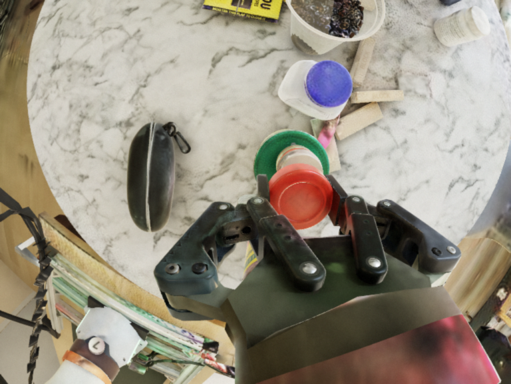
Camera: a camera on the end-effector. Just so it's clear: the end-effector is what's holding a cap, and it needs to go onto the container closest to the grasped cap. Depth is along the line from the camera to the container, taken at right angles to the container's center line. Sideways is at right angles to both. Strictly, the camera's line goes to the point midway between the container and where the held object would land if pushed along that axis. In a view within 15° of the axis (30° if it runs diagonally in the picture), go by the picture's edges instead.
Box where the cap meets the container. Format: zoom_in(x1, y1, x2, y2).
zoom_in(240, 120, 360, 240)
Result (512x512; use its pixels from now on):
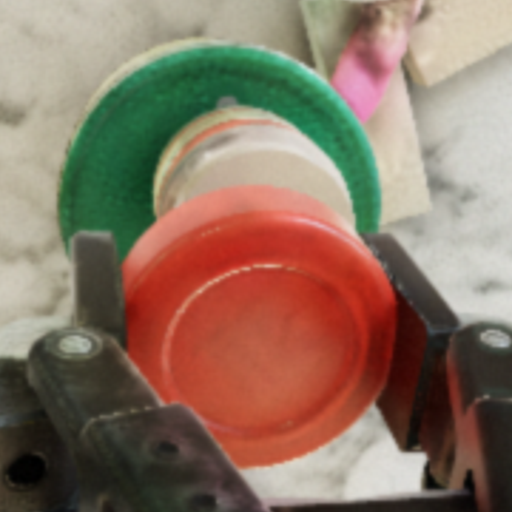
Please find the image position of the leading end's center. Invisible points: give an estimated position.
(245, 312)
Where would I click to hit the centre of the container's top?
(266, 241)
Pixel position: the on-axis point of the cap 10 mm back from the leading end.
(256, 342)
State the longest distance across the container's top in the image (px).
185 px
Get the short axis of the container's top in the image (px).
175 px
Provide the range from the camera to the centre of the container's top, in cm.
21.5 cm
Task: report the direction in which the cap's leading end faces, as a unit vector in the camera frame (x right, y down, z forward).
[-0.01, -0.45, 0.89]
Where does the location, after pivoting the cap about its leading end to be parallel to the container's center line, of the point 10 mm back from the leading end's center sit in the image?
(254, 333)
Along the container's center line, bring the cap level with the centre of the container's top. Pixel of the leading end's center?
(212, 232)
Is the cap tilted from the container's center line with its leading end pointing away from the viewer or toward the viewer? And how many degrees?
Toward, 9°
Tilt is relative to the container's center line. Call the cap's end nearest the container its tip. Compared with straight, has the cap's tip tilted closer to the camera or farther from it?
Closer to the camera.
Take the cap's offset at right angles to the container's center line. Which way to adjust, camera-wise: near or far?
Far.
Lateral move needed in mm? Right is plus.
9 mm
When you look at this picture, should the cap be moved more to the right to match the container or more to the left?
right
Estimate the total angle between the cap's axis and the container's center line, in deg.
9°
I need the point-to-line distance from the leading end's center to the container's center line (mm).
12 mm
